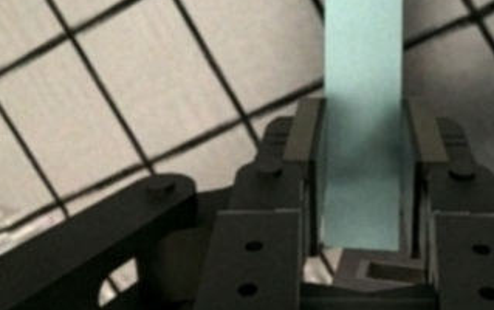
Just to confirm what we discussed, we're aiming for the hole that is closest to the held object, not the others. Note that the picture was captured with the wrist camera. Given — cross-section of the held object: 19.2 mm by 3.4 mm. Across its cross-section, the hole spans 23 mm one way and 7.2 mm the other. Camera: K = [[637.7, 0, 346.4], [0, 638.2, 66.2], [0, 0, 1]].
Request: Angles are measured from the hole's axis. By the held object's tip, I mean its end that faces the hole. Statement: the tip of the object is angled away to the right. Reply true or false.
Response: true
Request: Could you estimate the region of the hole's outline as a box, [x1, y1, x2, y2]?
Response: [364, 261, 456, 289]
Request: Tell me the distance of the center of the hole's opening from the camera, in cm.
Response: 17.3 cm
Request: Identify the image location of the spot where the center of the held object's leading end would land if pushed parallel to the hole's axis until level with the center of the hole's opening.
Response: (360, 272)
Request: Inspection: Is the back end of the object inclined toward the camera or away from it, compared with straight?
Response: The back end is inclined 12° away from the camera.
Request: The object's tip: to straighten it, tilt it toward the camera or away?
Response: Away, by 12°.
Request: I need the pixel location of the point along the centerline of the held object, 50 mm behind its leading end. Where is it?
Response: (363, 49)
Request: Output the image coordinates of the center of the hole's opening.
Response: (411, 275)
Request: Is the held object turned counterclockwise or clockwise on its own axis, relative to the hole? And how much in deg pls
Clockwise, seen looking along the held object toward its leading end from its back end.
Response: Counterclockwise, 3°
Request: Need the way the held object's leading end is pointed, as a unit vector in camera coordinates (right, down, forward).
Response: [-0.01, 1.00, 0.08]
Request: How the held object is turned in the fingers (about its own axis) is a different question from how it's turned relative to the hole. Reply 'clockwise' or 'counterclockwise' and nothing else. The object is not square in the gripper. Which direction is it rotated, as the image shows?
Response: clockwise
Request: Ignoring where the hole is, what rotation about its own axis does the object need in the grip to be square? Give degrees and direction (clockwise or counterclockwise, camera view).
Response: 7° counterclockwise
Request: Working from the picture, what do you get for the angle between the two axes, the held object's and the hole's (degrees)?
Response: 12°
